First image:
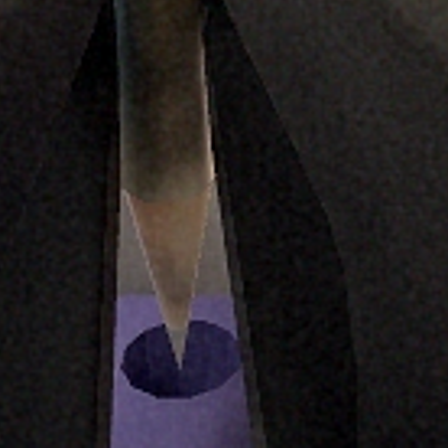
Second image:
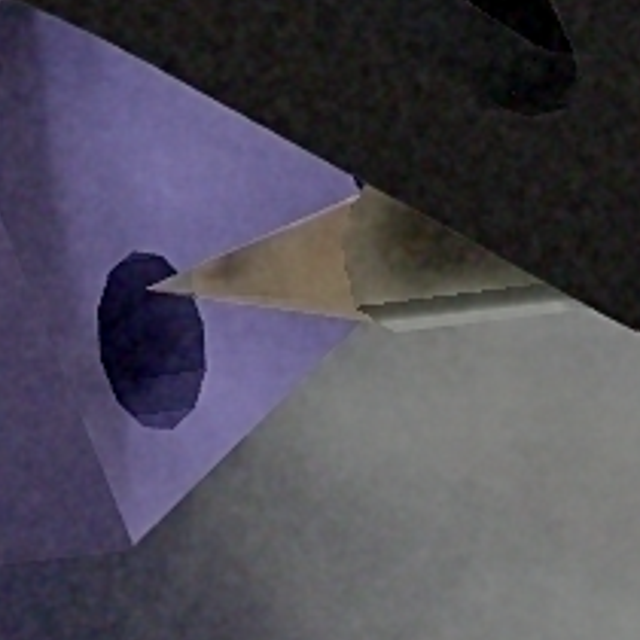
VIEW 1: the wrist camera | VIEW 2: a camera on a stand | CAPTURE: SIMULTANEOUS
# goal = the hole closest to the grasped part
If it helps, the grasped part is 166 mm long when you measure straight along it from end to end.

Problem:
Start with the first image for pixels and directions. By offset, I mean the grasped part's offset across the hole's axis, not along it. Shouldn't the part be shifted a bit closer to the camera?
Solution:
No
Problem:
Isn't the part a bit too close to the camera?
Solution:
Yes
